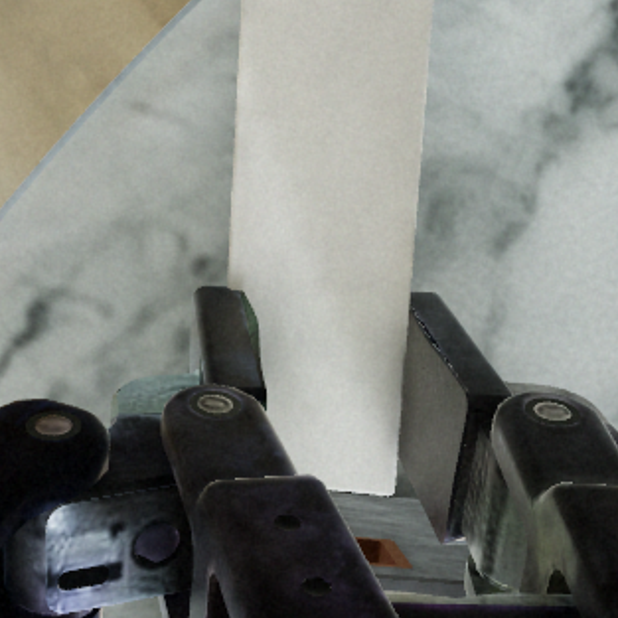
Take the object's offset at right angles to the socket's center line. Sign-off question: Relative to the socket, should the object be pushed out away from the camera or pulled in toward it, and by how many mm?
Out away from the camera, 7.0 mm
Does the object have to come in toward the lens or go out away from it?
out
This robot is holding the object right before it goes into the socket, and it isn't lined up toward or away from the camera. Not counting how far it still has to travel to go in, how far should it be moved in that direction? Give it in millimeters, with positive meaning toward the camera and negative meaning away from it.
-7.0 mm
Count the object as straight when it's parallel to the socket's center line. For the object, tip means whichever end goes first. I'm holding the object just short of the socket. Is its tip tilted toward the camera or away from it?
Away from the camera.
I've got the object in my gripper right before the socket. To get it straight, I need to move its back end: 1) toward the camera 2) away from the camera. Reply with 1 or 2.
2
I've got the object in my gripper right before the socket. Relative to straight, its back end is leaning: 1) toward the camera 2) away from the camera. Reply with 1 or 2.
1
